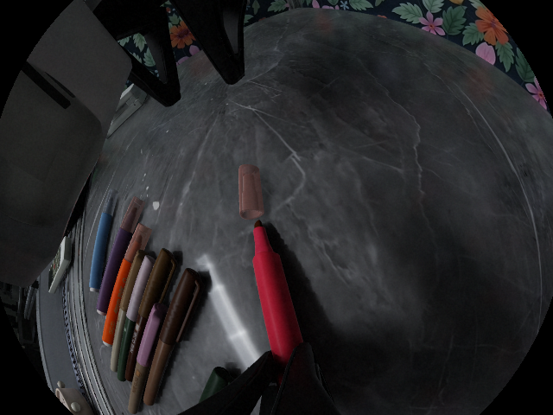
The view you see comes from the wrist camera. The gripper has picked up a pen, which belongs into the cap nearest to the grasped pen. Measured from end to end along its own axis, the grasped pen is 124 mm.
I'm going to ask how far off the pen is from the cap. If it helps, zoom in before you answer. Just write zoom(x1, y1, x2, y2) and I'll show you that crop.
zoom(210, 160, 310, 260)
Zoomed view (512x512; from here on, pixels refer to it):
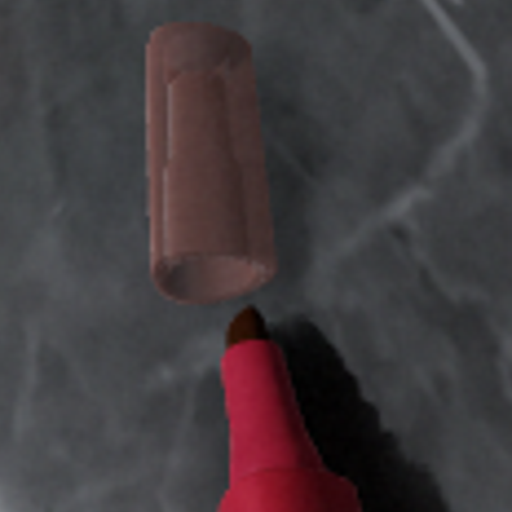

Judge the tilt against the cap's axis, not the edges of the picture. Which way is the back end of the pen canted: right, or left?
It's canted right.

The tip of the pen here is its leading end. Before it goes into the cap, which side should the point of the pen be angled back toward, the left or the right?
It should be angled back toward the right.

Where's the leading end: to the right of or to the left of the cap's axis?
Right

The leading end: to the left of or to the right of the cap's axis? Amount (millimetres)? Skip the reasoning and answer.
3.9 mm right

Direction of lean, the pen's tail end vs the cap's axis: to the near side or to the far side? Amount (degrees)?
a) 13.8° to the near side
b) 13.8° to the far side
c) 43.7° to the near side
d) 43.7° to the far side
a

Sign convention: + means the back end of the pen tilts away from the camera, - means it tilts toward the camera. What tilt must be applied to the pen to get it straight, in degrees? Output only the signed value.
+13.8

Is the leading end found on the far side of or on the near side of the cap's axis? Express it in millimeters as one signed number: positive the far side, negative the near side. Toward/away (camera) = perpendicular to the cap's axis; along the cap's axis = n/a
0.3

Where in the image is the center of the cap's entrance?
(210, 278)

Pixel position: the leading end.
(244, 307)

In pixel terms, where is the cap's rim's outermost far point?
(212, 296)

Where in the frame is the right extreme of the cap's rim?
(253, 274)

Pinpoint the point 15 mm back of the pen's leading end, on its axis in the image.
(266, 410)

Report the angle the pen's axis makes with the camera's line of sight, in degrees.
52.5

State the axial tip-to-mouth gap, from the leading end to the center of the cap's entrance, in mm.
4.2

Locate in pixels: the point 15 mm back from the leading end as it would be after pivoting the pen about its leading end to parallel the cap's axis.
(256, 425)

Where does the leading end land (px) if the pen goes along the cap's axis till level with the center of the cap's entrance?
(241, 276)
